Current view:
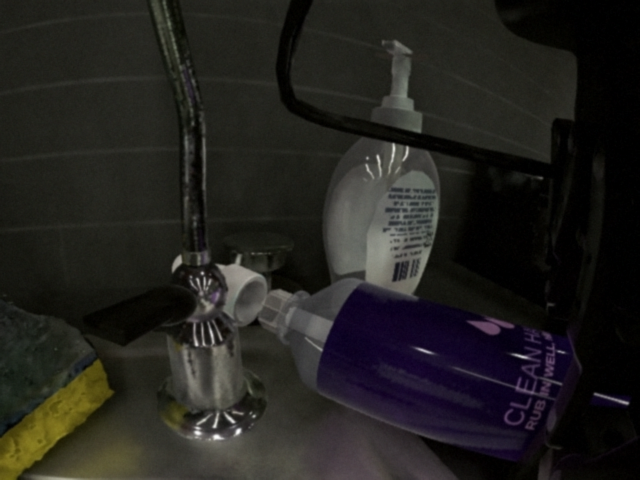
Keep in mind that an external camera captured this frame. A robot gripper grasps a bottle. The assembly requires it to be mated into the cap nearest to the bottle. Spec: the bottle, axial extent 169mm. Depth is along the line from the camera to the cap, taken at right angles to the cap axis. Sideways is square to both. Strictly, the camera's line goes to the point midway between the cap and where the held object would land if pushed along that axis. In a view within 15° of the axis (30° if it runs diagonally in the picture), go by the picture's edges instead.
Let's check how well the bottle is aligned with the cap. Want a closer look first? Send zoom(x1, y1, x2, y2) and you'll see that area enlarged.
zoom(190, 160, 440, 410)
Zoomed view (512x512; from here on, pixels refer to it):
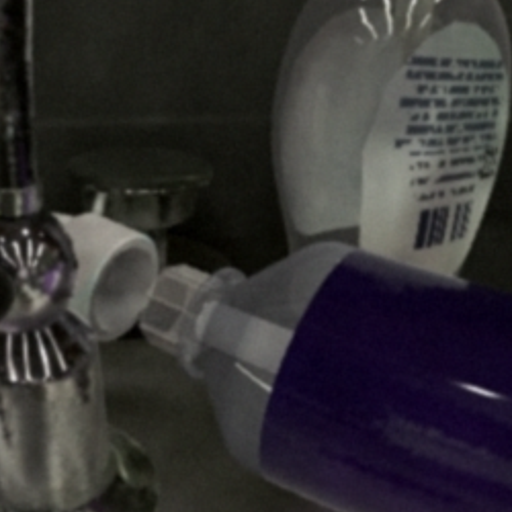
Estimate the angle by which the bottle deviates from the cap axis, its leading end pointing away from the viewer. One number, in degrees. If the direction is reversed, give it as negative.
+2
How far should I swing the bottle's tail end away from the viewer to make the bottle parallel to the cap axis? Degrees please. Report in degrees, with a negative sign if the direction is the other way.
+2
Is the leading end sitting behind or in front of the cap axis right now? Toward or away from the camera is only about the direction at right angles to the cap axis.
behind
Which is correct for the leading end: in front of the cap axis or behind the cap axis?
behind
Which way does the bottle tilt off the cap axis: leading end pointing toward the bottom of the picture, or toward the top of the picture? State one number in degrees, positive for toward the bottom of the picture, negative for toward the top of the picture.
+1
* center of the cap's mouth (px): (124, 289)
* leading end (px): (166, 303)
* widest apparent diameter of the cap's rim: 90 px
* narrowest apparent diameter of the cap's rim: 50 px
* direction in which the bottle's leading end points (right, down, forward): [-0.86, -0.23, 0.46]
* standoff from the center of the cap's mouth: 10 mm
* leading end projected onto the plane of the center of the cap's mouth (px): (132, 287)
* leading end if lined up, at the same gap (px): (158, 305)
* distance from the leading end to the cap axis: 3 mm
